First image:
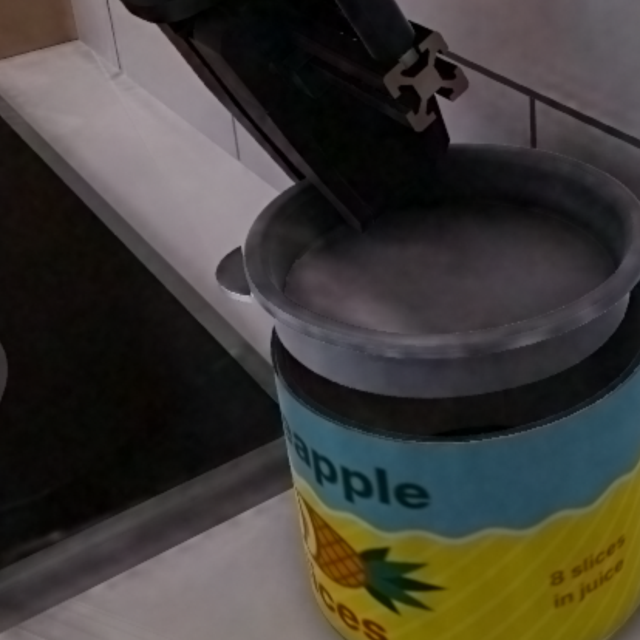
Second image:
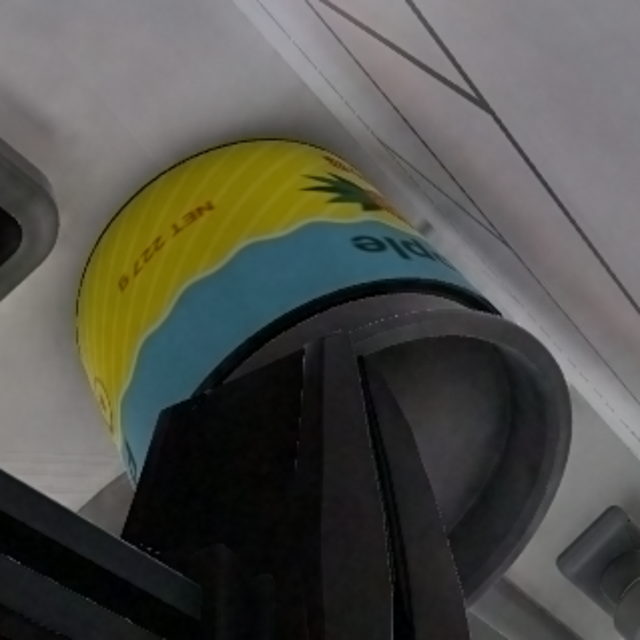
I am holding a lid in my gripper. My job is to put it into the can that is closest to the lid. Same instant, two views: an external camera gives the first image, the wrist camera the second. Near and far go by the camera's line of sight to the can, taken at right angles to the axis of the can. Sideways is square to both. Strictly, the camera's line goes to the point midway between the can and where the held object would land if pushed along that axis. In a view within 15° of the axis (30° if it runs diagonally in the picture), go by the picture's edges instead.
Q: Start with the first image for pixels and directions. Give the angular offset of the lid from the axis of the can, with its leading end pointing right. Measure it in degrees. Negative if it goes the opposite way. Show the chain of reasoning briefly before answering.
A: Leading end at [451, 291]
10 mm back along its center line: [448, 239]
If it were straight, that would be at [447, 239]
The difference has a component of 1.5 px right
At about 6.14 px/mm, that's 1.5 / 6.14 = 0.2 mm
Its back end leans asin(0.2 / 10) = 1° that way, so its leading end points left
Final answer: -1
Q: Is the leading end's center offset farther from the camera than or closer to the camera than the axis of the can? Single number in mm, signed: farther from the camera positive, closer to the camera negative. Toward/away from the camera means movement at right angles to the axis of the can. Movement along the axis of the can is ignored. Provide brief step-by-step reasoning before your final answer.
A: The first image: leading end at [451, 291], can at [465, 318]
The second image: leading end at [349, 461], can at [351, 454]
Let g be the gap along the axis, d the offset away from the first image's camera, and s the offset to the right in the first image
s ≈ -1.8 mm
In the first image it looks 4.7 mm out along the axis: 0.83 g + 0.56 d = 4.7
In the second image it looks 0.7 mm out along the axis: 0.75 g - 0.62 d + 0.23 s = 0.7
Solving: g = 3.8 mm, d = 2.8 mm
Final answer: 2.8
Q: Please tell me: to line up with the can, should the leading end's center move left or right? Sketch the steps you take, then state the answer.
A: Leading end at [451, 291], can at [465, 318]
Gap along the axis ≈ 3.8 mm
Pushed straight in, it lands at [453, 310]
Its miss has a component of 11.0 px left
Scale that way ≈ 5.99 px/mm
Offset = 11.0 / 5.99 = 1.8 mm
Final answer: Right
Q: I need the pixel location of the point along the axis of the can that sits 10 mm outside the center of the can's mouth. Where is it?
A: [460, 267]
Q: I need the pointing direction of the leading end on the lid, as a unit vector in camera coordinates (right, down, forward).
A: [0.03, 0.89, 0.46]
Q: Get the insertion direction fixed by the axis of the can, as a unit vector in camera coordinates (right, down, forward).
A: [0.05, 0.89, 0.46]
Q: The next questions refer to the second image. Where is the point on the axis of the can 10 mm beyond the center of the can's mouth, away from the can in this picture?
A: [379, 497]
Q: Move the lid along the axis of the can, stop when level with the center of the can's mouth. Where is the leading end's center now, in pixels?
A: [339, 445]
